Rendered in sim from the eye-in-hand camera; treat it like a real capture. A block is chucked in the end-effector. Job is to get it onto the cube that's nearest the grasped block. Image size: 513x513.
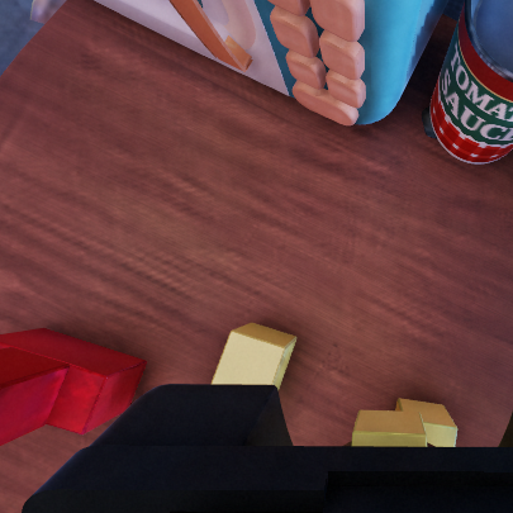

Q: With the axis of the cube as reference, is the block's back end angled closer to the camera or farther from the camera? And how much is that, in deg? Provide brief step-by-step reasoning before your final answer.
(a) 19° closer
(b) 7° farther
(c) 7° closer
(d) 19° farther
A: If it were straight, the block would be seen about 27° from end-on
It's seen about 20° from end-on
Its back end leans 27 - 20 = 7° closer to the camera, so its leading end points farther from the camera
Answer: c

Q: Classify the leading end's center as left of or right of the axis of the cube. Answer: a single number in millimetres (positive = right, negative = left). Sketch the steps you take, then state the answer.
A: Leading end at (388, 442), cube at (426, 453)
Gap along the axis ≈ 8.3 mm
Pushed straight on, it lands at (386, 433)
Its miss has a component of 33.4 px left
Scale that way ≈ 1.98 px/mm
Offset = 33.4 / 1.98 = 16.9 mm
Answer: -16.9

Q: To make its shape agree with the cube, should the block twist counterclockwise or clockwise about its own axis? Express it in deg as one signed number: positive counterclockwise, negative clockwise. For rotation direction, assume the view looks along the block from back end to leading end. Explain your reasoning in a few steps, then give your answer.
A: Across its leading end, its midline runs from (356, 441) to (420, 443)
Matched to the cube, that would run from (356, 436) to (419, 448)
So it's rolled about 8° counterclockwise
Answer: -8

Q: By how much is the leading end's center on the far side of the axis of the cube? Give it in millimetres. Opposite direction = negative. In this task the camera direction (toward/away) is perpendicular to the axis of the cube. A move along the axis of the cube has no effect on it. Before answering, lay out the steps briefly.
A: Leading end at (388, 442), cube at (426, 453)
Gap along the axis ≈ 8.3 mm
Pushed straight on, it lands at (386, 433)
Its miss has a component of 30.9 px closer to the camera
Scale that way ≈ 2.04 px/mm
Offset = 30.9 / 2.04 = 15.1 mm
Answer: -15.1
